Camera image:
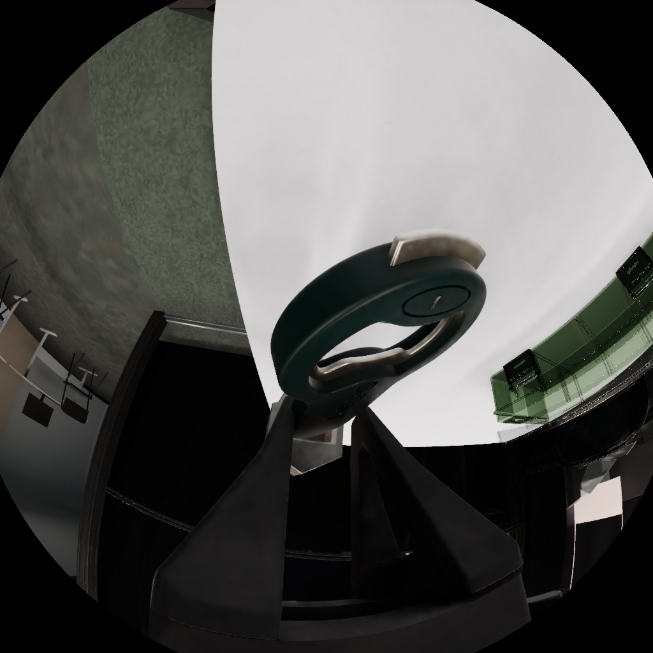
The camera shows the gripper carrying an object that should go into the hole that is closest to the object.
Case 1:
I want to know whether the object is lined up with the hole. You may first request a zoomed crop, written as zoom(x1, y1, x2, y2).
zoom(220, 280, 420, 480)
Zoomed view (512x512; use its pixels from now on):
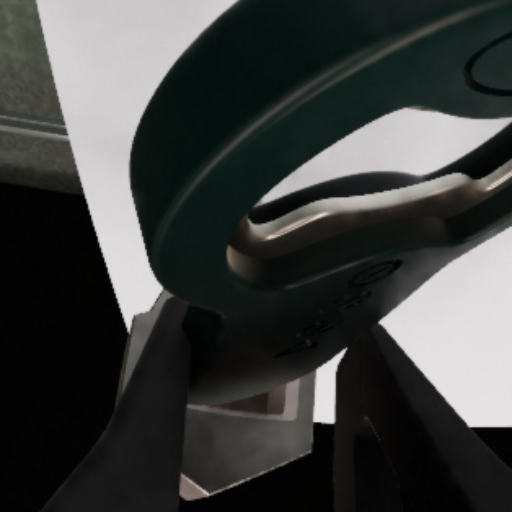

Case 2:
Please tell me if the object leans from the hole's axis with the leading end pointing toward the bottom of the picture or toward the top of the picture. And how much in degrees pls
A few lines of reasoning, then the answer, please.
Leading end at (235, 376)
50 mm back along its center line: (329, 263)
If it were straight, that would be at (335, 270)
The difference has a component of 7.0 px toward the top of the picture
At about 8.35 px/mm, that's 7.0 / 8.35 = 0.8 mm
Its rear end leans asin(0.8 / 50) = 1° that way, so its leading end points toward the bottom of the picture
Final answer: Down, 1°

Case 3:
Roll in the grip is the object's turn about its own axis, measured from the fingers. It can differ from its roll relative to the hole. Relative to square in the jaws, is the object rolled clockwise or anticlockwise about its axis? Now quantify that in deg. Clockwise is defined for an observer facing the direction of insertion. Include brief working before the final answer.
Across its leading end, its midline runs from (227, 353) to (242, 399)
Square in the fingers, that would run from (236, 353) to (233, 400)
So it's rolled about 22° anticlockwise
Final answer: Anticlockwise, 22°

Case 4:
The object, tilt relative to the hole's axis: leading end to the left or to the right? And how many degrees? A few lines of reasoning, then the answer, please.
Leading end at (235, 376)
50 mm back along its center line: (329, 263)
If it were straight, that would be at (335, 270)
The difference has a component of 5.2 px to the left
At about 8.65 px/mm, that's 5.2 / 8.65 = 0.6 mm
Its rear end leans asin(0.6 / 50) = 1° that way, so its leading end points to the right
Final answer: Right, 1°

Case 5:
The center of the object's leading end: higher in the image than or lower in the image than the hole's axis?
Lower

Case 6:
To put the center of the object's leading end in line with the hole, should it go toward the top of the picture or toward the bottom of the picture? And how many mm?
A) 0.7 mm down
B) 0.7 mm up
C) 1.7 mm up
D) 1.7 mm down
C

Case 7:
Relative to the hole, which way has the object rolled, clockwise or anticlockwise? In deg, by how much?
Anticlockwise, 24°

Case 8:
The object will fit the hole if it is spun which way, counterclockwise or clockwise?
clockwise
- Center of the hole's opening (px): (221, 385)
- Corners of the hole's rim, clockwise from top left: (160, 350), (287, 372), (283, 417), (152, 397)
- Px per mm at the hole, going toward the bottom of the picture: 4.7
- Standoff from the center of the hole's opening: 15.0 mm
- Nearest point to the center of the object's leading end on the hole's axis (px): (238, 367)
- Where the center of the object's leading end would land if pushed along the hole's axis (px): (218, 393)
